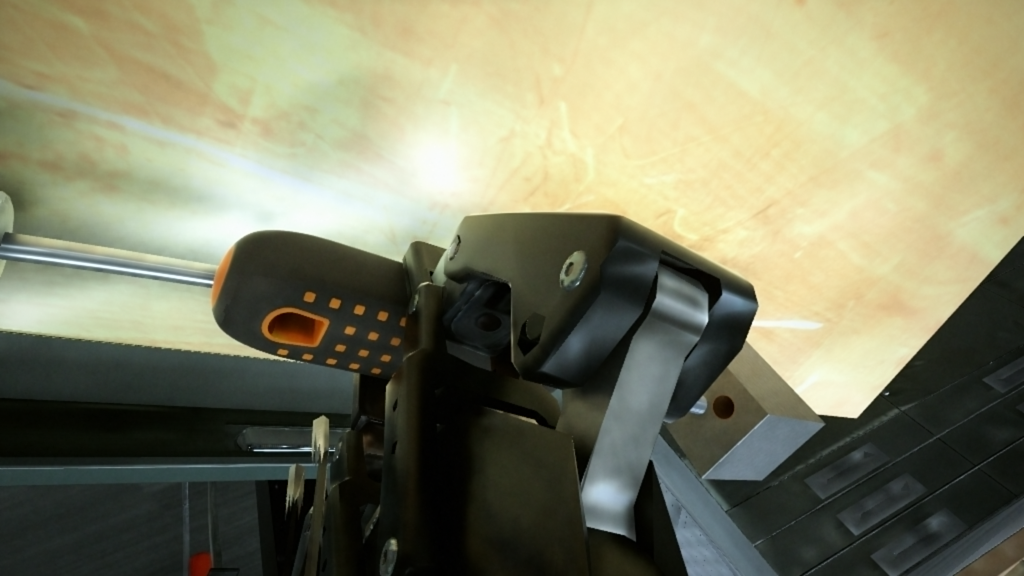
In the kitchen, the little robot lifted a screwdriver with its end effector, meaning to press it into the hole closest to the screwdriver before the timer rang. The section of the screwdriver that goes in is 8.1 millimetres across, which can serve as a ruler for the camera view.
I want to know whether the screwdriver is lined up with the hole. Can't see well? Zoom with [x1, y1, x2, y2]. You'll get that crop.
[670, 350, 770, 450]
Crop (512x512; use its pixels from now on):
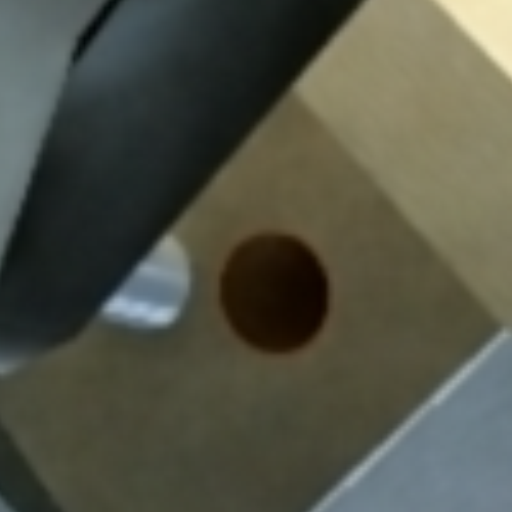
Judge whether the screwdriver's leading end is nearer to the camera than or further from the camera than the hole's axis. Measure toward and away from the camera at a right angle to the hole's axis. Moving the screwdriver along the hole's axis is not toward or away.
Nearer
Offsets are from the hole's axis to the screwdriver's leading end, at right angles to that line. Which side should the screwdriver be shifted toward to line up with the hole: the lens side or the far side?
the far side
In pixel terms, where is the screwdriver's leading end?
(153, 280)
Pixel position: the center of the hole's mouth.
(273, 292)
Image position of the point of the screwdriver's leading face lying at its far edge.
(113, 274)
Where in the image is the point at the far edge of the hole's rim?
(219, 283)
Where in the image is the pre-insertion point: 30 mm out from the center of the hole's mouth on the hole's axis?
(62, 257)
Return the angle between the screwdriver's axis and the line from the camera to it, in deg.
40
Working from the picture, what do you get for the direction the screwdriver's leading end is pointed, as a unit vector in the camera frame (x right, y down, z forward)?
[0.82, 0.28, 0.49]
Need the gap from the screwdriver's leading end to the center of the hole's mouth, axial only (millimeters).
21
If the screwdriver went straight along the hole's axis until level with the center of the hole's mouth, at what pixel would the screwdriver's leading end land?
(295, 303)
